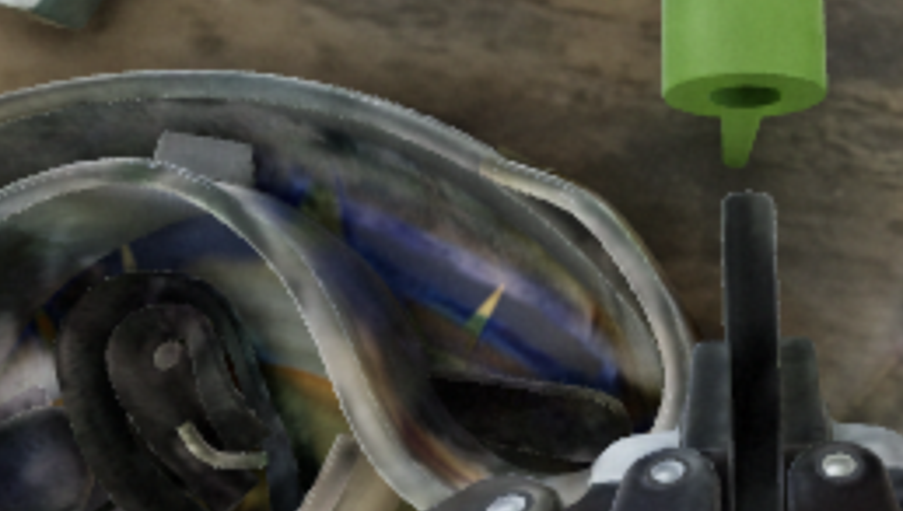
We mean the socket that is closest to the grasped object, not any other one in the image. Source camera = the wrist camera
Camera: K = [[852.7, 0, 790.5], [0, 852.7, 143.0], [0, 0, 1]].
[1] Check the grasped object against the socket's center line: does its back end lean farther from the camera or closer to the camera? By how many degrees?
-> 2 degrees closer

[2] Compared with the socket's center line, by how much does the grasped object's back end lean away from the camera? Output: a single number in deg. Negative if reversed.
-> -2

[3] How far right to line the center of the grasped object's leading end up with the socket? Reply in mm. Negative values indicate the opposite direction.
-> 0.0

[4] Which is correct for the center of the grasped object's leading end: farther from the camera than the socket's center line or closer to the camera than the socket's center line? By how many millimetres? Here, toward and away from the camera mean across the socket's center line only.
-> Hard to tell from this view: somewhere between 6.0 mm closer and 4.0 mm farther. I'd look again from closer, or from another side.

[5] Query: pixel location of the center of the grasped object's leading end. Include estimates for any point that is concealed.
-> (747, 195)

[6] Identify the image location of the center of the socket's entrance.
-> (745, 97)

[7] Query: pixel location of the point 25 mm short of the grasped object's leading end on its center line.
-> (751, 330)

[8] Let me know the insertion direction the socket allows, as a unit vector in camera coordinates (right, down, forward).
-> [-0.04, -0.97, 0.22]

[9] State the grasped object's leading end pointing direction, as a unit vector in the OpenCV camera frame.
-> [-0.04, -0.97, 0.26]

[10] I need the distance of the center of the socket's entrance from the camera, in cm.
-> 16.3 cm

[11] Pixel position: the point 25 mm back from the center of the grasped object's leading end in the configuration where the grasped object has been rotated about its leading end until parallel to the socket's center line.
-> (751, 330)

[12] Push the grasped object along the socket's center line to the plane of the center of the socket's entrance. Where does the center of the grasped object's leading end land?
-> (745, 101)

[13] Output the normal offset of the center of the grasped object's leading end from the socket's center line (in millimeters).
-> 2.7
